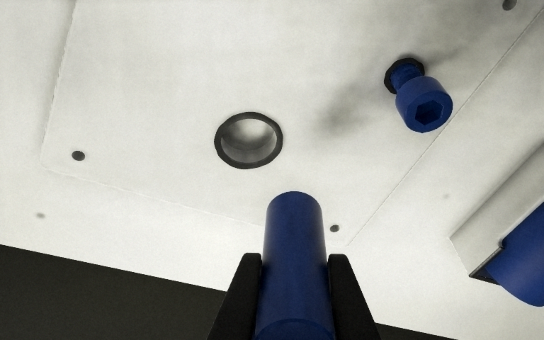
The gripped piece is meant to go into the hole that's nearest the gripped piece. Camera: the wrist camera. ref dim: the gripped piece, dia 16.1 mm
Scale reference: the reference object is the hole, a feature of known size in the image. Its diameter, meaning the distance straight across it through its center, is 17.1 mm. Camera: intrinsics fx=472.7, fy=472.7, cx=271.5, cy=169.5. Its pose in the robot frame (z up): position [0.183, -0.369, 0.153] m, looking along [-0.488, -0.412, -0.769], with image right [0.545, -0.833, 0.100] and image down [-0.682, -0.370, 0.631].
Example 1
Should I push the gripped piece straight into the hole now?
Not yet. Swing the gripped piece's tail end 6 degrees to the right and 13 degrees away from the viewer, pivoting on its leading end. Move the gripped piece 10 mm to the left and 13 mm toward the viewer. Then push it straight in.
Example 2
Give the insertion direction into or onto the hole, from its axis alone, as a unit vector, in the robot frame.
[0.00, 0.00, -1.00]
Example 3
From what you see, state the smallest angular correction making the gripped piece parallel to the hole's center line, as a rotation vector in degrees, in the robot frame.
[13, -6, 0]
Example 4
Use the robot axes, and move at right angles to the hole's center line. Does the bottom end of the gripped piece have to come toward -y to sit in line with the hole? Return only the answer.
No
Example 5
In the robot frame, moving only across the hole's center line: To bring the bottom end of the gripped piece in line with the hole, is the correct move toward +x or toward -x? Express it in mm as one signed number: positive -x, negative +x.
-4
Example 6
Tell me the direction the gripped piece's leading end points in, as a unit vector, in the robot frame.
[-0.10, -0.23, -0.97]
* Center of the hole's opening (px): (249, 142)
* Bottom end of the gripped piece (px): (294, 214)
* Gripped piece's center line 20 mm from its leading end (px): (294, 257)
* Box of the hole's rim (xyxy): [221, 118, 277, 164]
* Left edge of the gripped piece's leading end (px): (266, 217)
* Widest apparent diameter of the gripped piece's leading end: 56 px
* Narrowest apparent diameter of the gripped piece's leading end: 47 px
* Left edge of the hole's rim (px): (221, 146)
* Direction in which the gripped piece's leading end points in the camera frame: [0.04, -0.46, 0.89]
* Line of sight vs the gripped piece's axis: 32 degrees
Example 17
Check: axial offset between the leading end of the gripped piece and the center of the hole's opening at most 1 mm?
No
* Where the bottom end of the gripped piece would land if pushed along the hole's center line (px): (285, 169)
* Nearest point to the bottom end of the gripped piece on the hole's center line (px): (253, 187)
